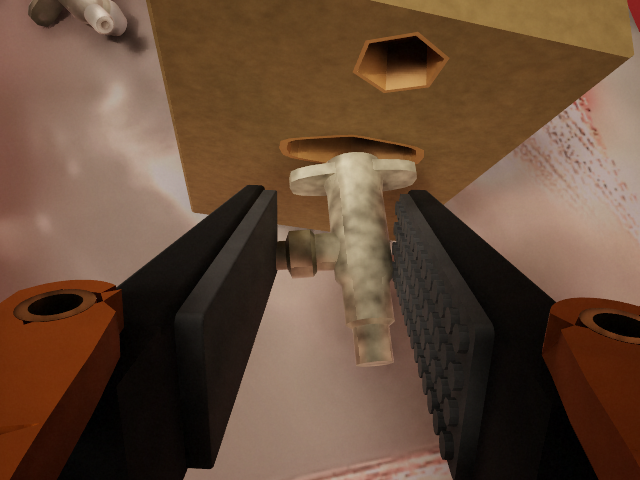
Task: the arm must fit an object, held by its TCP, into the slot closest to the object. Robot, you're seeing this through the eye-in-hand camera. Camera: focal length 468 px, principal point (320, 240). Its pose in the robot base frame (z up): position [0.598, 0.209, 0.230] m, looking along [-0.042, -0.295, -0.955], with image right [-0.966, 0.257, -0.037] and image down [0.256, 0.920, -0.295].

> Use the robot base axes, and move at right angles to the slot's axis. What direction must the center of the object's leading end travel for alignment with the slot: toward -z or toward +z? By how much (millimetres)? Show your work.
Move to the right ≈ -0.5 mm, along [-0.94, 0.34, -0.01]
Move away from the viewer ≈ -0.4 mm, along [0.01, 0.00, -1.00]
z: -0.5 × -0.01 + -0.4 × -1.0 = 0.4 mm
So: 0.4 mm +z
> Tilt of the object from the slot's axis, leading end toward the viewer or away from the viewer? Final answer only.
Away
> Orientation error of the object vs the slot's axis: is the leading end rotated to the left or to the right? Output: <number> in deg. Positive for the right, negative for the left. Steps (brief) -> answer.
Leading end at (351, 168)
30 mm back along its center line: (364, 278)
If it were straight, that would be at (343, 281)
The difference has a component of 20.8 px to the right
At about 4.22 px/mm, that's 20.8 / 4.22 = 4.9 mm
Its back end leans asin(4.9 / 30) = 9° that way, so its leading end points to the left
So: -9
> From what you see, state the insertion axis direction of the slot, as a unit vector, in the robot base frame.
[-0.34, -0.94, 0.00]
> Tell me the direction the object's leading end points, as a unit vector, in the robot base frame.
[-0.18, -0.98, -0.08]
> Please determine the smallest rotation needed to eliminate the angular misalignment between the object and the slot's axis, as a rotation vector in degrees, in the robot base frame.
[-4, 2, -10]
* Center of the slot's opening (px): (350, 152)
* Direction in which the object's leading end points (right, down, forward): [-0.08, -0.92, 0.37]
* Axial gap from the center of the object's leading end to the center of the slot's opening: 4.2 mm
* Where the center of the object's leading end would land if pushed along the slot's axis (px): (352, 153)
